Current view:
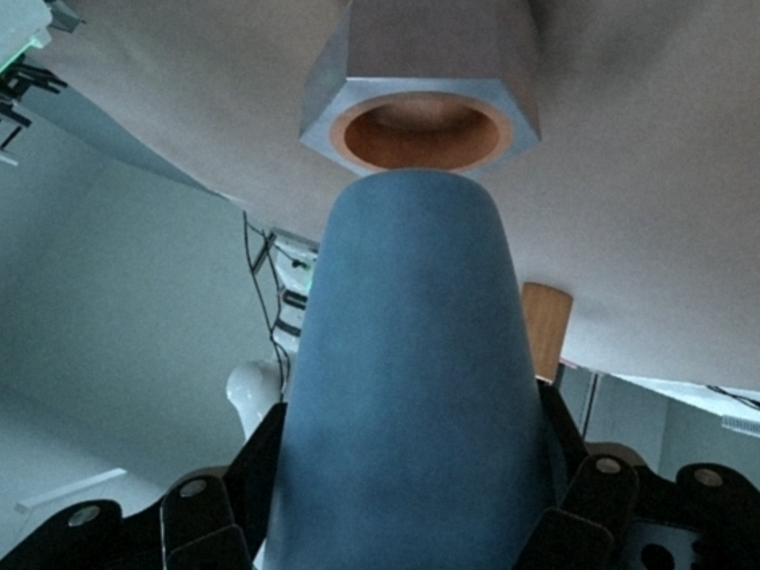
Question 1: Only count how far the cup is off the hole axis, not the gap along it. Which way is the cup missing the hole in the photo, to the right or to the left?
It's missing it to the left.
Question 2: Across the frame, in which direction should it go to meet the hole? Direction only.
right
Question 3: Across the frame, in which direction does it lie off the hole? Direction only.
left
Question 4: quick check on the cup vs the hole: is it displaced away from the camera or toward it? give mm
toward the camera, 17.4 mm
